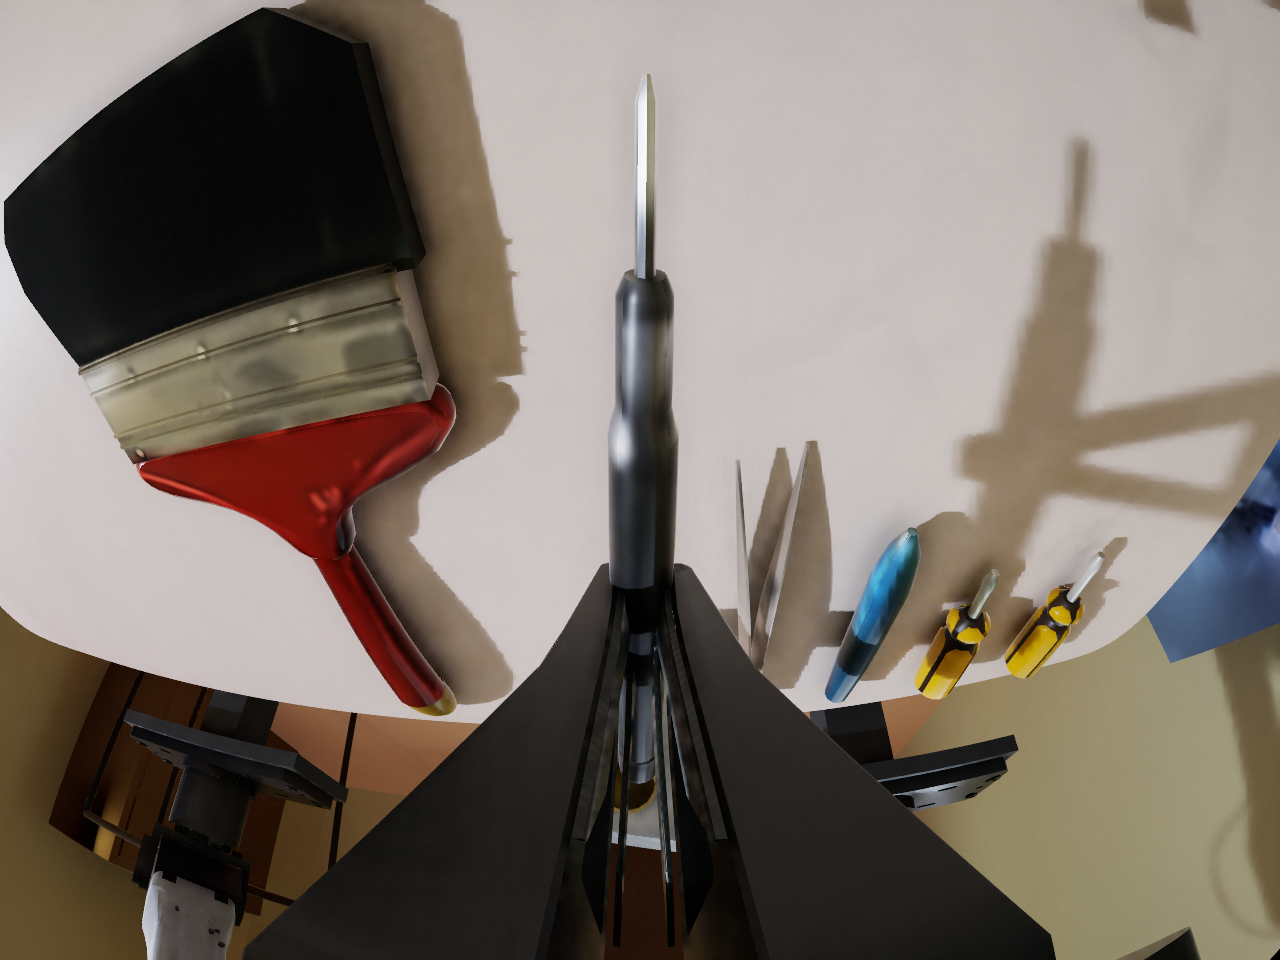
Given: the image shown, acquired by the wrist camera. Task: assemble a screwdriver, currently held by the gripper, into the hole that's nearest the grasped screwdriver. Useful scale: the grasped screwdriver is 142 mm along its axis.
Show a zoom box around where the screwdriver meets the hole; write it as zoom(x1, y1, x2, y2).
zoom(550, 630, 730, 810)
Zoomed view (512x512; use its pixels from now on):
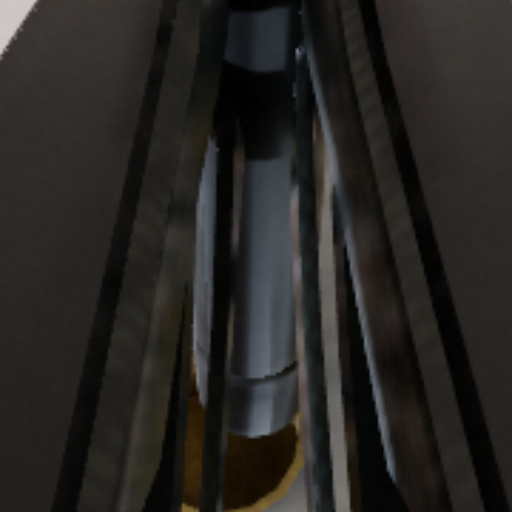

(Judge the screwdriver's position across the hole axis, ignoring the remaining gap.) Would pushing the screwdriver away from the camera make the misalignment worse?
Yes
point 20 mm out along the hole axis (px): [200, 362]

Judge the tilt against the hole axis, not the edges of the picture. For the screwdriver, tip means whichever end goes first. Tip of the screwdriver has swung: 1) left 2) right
1

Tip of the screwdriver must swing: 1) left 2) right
2
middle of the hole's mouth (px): [219, 431]
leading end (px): [252, 385]
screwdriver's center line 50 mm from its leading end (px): [256, 79]

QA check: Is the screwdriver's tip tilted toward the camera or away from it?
The tip is tilted 4.1° toward the camera.
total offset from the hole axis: 4 mm
